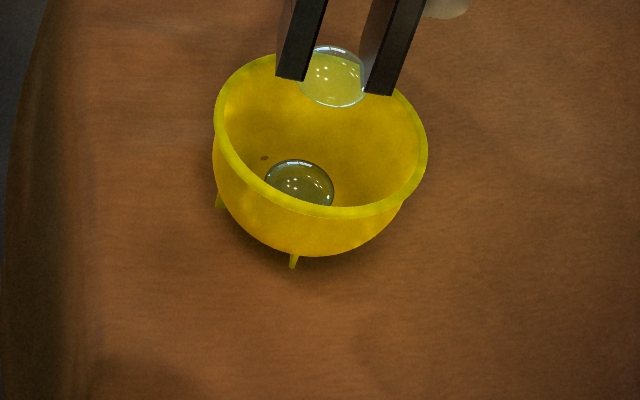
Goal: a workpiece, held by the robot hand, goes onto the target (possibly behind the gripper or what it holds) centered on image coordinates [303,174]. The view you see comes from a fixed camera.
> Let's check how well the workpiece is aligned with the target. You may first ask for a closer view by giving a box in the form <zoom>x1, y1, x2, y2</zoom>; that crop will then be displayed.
<zoom>220, 30, 410, 220</zoom>
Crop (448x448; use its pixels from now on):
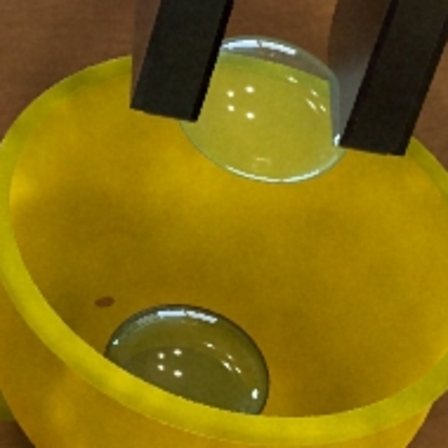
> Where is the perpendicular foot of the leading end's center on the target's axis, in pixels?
(268, 138)
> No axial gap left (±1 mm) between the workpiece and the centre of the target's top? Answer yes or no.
No
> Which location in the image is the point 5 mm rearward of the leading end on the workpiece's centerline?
(269, 95)
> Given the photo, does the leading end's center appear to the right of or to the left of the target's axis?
Left
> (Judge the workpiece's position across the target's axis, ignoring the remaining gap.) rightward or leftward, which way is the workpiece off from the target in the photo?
leftward
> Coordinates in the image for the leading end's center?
(258, 125)
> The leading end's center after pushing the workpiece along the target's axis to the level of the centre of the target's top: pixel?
(188, 329)
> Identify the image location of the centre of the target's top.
(197, 341)
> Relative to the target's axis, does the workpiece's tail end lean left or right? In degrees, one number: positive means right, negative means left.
1
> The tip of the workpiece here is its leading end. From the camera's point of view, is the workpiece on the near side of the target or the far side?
The far side.
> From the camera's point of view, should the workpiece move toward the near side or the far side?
Toward the near side.
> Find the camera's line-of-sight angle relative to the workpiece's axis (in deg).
45
